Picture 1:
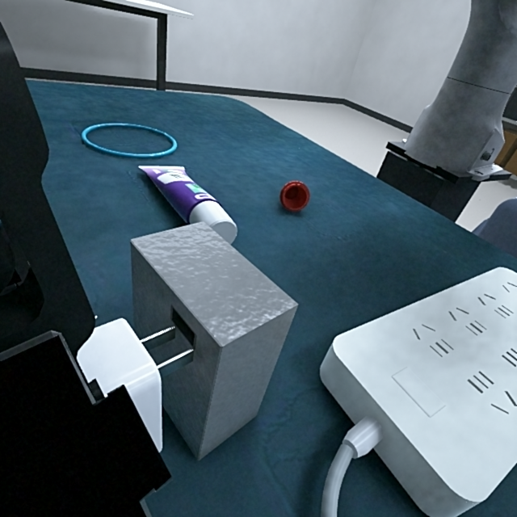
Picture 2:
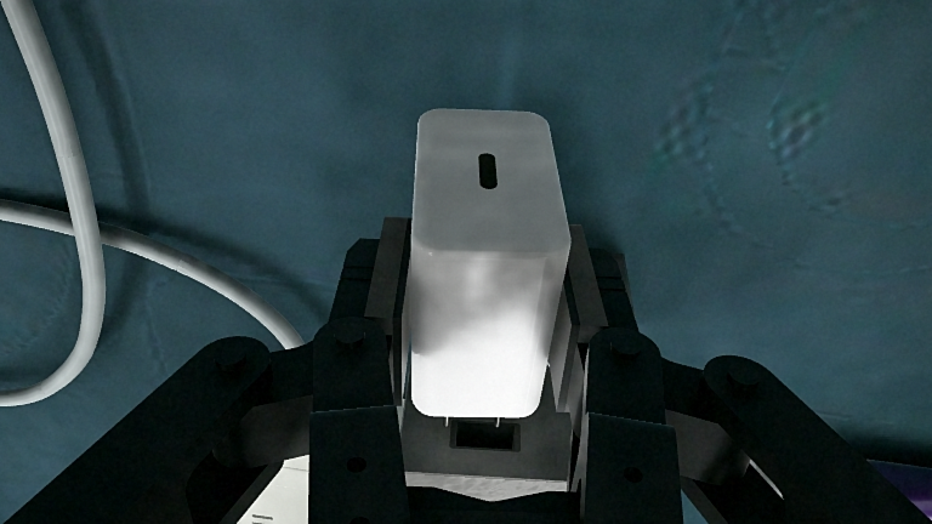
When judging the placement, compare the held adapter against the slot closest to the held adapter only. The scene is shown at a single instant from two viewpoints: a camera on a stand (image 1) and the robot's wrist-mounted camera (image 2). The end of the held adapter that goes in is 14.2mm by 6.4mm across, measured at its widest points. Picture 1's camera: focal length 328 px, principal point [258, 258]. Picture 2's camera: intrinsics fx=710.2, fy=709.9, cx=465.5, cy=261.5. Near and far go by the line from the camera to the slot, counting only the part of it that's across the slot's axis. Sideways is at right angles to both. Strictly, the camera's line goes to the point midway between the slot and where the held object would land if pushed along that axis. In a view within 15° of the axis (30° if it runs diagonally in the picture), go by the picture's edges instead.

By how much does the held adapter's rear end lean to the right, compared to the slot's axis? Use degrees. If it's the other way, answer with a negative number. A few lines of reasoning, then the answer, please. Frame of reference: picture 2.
Leading end at [471, 417]
50 mm back along its center line: [484, 273]
If it were straight, that would be at [479, 273]
The difference has a component of 4.8 px to the right
At about 4.88 px/mm, that's 4.8 / 4.88 = 1.0 mm
Its rear end leans asin(1.0 / 50) = 1° that way, so its leading end points to the left
Final answer: 1

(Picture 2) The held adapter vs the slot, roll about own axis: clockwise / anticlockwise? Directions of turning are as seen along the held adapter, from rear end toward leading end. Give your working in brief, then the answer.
Across its leading end, its midline runs from [443, 416] to [499, 417]
Matched to the slot, that would run from [443, 415] to [499, 419]
So it's rolled about 4° anticlockwise
Final answer: anticlockwise

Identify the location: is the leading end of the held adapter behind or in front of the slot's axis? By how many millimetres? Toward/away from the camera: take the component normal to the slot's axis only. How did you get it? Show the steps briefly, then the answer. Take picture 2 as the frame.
Picture 2: leading end at [471, 417], slot at [485, 435]
Picture 1: leading end at [183, 342], slot at [182, 326]
Let g be the gap along the axis, d the offset away from picture 2's camera, and s the offset to the right in picture 2
s ≈ -3.8 mm
In picture 2 it looks 4.2 mm out along the axis: 0.56 g + 0.83 d + 0.02 s = 4.2
In picture 1 it looks 1.9 mm out along the axis: 0.93 g + 0.31 d + 0.21 s = 1.9
Solving: g = 1.5 mm, d = 4.1 mm
Final answer: behind, 4.1 mm
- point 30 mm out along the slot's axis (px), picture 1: [98, 366]
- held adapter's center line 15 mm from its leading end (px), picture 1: [144, 361]
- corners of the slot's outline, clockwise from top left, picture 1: [172, 307], [194, 334], [193, 346], [172, 320]
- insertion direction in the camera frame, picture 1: [0.73, -0.28, 0.62]
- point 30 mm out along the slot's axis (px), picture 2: [491, 358]
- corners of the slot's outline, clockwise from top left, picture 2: [456, 422], [515, 425], [515, 449], [454, 446]
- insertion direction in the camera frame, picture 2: [-0.03, 0.74, 0.67]
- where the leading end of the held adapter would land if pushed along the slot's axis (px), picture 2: [471, 421]
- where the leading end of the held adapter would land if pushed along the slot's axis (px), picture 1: [187, 340]
